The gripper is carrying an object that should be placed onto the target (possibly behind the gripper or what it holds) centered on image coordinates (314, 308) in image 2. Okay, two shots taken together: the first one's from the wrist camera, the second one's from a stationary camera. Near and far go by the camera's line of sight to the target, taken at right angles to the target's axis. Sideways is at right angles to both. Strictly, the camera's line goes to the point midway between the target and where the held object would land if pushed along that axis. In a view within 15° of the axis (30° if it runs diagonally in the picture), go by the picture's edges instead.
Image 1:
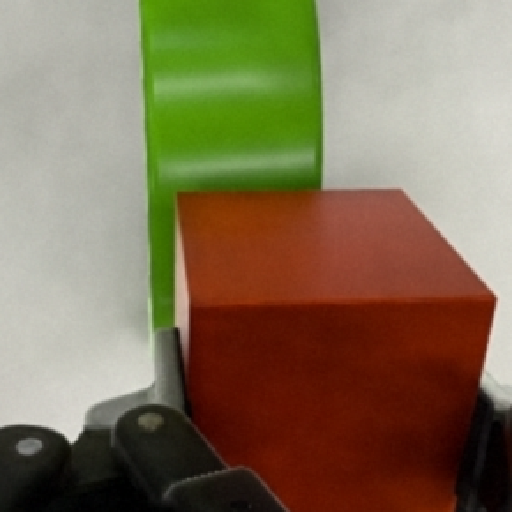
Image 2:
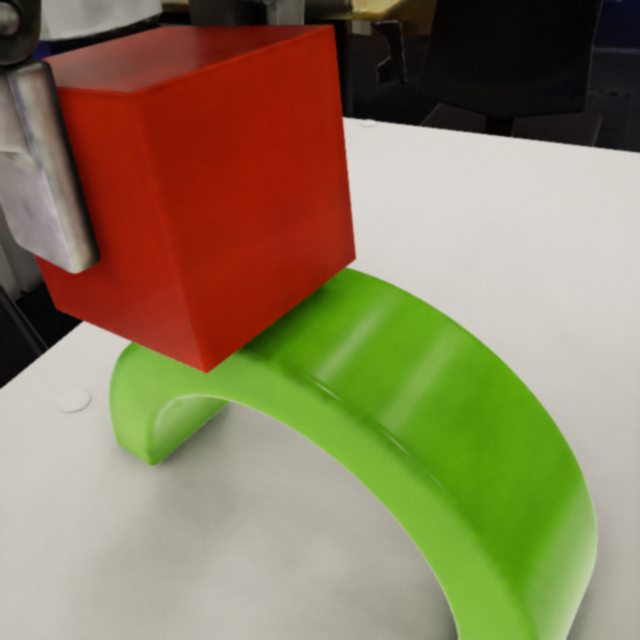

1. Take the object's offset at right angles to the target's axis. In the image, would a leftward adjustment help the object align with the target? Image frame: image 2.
No

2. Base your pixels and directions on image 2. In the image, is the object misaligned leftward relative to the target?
Yes

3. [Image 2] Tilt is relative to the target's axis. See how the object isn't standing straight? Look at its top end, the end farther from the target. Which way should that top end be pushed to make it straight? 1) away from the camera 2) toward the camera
2

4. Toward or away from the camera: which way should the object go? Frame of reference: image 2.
Toward the camera

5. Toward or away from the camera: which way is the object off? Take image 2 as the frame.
Away from the camera

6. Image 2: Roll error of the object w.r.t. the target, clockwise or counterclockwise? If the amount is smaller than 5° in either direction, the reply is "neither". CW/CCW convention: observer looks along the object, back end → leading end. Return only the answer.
neither

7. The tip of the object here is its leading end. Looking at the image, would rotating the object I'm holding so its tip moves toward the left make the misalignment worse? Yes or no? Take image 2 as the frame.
No

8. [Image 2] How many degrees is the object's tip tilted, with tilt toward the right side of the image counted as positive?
4°

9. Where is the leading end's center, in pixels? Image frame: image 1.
(282, 290)

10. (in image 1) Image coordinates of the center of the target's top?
(236, 192)

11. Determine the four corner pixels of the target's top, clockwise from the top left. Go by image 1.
(146, 142), (325, 135), (321, 239), (150, 246)

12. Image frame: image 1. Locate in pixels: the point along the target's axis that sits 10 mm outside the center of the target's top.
(242, 203)

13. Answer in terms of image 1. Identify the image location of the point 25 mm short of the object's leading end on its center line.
(302, 346)

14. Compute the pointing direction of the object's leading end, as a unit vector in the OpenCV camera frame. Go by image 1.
[-0.04, -0.43, 0.90]

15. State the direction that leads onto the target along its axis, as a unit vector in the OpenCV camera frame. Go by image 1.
[-0.05, -0.34, 0.94]

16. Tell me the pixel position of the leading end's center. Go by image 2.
(208, 284)

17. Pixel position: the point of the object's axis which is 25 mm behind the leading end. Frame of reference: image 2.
(184, 182)

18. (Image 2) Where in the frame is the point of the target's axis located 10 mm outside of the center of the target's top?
(313, 272)

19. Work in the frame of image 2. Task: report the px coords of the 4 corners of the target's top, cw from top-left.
(216, 336), (321, 255), (404, 283), (305, 377)

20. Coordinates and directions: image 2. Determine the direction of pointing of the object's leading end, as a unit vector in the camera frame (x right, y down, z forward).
[0.11, 0.83, 0.54]

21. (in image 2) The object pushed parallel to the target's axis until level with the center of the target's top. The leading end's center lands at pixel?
(211, 299)

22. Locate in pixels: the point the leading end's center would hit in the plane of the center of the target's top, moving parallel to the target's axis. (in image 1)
(278, 283)
